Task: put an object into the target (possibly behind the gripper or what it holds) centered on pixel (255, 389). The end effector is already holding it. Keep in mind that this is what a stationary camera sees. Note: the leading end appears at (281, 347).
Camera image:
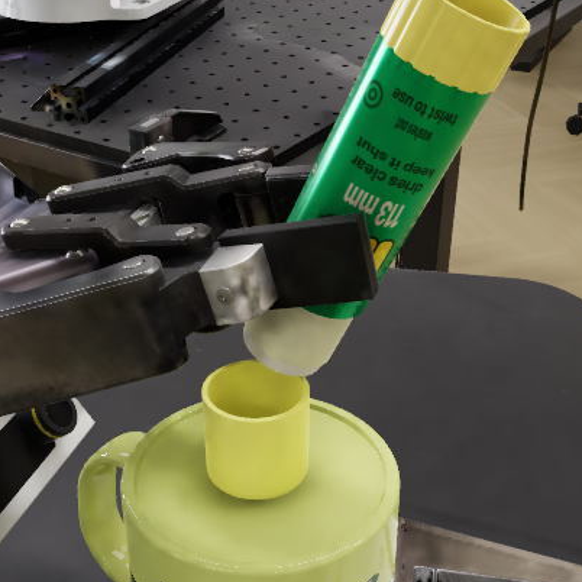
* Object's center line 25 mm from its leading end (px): (317, 282)
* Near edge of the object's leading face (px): (280, 374)
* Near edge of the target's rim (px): (255, 418)
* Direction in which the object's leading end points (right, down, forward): [-0.38, 0.71, 0.59]
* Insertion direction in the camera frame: [0.01, 0.84, 0.55]
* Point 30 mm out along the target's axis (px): (253, 297)
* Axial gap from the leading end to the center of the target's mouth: 7.9 mm
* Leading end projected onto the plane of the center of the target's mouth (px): (282, 369)

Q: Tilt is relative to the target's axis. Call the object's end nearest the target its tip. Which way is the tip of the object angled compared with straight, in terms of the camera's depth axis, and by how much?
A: Away from the camera, 7°

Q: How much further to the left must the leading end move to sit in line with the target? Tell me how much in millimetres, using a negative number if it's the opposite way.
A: 7.7

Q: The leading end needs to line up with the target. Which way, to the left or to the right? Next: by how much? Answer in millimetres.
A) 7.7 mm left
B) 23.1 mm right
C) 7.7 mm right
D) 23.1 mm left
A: A

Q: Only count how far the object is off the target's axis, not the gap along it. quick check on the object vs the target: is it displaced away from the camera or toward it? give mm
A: away from the camera, 9.6 mm

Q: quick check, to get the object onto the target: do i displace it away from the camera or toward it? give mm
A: toward the camera, 9.6 mm

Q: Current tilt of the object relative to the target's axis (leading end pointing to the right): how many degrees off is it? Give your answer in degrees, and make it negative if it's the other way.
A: -23

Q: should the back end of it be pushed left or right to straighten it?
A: left
